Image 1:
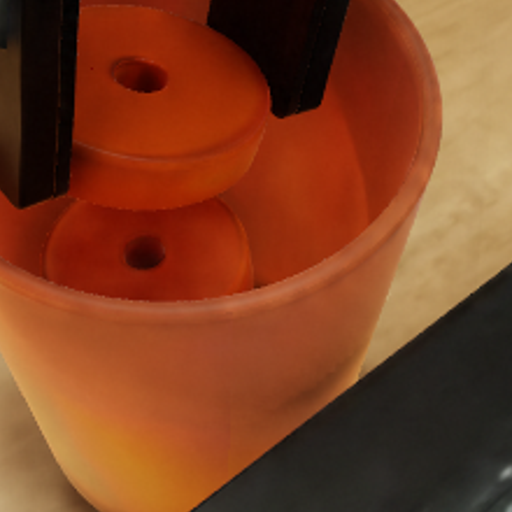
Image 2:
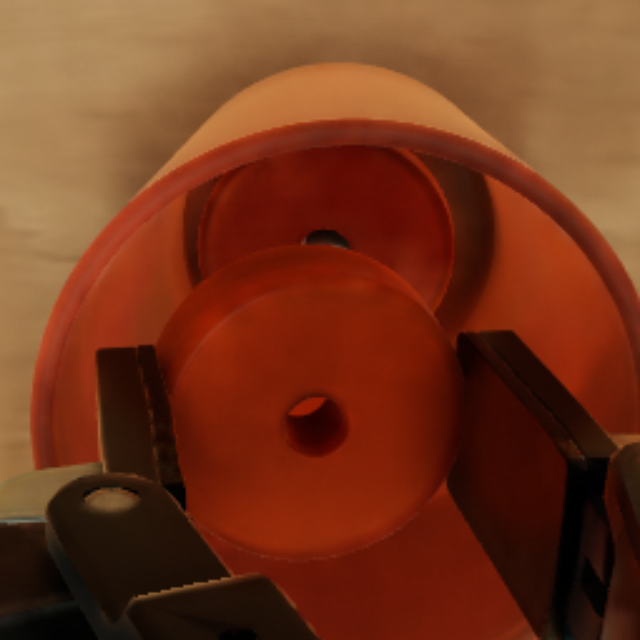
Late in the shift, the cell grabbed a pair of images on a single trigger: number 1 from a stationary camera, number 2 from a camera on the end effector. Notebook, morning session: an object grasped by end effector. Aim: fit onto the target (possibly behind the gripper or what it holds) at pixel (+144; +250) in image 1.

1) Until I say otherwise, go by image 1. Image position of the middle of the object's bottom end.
(129,127)
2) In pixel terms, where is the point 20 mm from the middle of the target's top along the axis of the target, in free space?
(138,176)
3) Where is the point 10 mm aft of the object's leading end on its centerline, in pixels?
(136,71)
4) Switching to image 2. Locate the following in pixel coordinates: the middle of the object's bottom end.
(298,388)
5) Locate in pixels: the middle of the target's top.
(326,253)
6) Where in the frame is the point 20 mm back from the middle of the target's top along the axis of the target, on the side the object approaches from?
(325,305)
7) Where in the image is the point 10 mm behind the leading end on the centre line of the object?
(315,422)
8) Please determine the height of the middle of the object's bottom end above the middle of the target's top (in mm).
37.0
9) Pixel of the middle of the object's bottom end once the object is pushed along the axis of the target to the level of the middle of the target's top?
(304,280)
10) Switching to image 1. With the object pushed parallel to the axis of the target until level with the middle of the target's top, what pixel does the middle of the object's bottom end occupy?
(143,275)
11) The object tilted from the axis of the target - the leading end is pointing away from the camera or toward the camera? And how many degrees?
8° toward
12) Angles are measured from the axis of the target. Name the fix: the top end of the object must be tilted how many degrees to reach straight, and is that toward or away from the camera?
8 degrees toward the camera
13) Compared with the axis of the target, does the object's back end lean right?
Yes
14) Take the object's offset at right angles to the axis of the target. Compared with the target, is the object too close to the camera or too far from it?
Too close
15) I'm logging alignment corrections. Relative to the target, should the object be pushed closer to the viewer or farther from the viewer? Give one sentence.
It should be pushed farther from the viewer.
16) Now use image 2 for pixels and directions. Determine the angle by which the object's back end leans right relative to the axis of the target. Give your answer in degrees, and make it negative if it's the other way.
12
